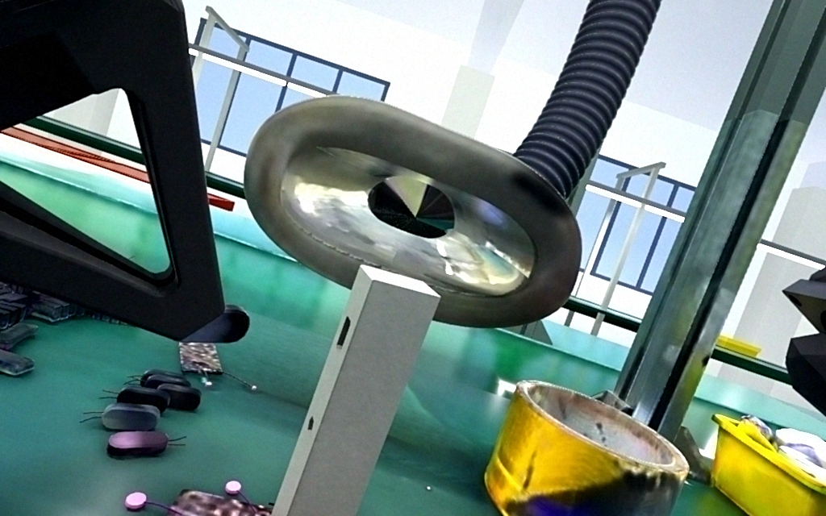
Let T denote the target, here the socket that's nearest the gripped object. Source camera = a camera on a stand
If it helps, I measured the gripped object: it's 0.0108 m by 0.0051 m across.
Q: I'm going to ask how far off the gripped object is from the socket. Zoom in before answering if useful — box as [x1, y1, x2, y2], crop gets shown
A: [210, 230, 410, 430]
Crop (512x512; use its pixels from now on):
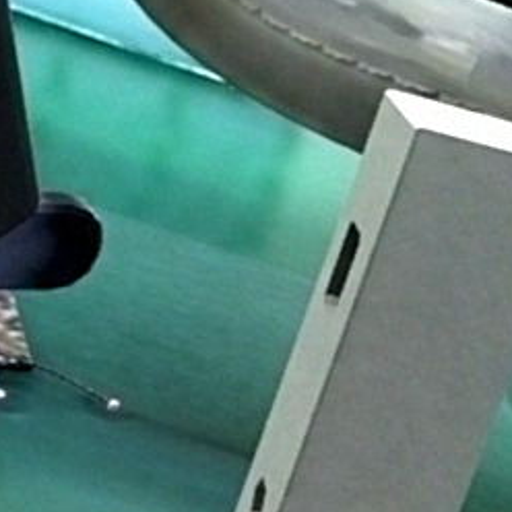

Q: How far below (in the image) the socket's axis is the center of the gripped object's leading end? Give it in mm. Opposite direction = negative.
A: +2.6

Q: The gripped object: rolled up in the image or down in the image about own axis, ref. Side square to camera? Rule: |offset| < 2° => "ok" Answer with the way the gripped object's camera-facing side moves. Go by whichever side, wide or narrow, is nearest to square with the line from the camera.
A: down

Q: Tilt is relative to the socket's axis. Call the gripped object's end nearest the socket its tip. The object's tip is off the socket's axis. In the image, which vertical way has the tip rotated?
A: Up

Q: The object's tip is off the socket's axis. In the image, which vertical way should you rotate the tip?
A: Down

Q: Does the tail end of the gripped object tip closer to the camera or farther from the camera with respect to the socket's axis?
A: closer

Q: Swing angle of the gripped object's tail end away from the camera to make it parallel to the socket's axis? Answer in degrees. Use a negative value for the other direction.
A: +14

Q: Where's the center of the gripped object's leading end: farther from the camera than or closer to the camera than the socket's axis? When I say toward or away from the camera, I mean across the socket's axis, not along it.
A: farther
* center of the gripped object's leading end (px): x=96, y=242
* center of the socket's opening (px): x=341, y=269
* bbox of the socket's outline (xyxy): [322, 217, 362, 322]
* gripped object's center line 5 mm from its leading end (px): x=52, y=241
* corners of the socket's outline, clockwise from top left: x=351, y=217, x=362, y=236, x=331, y=322, x=322, y=300
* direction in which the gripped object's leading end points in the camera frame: [0.75, 0.14, 0.64]
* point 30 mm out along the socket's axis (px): x=99, y=220
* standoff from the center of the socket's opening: 29.5 mm
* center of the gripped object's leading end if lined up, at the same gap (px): x=104, y=221
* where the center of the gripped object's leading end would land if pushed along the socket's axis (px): x=332, y=288
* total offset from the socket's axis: 3.4 mm
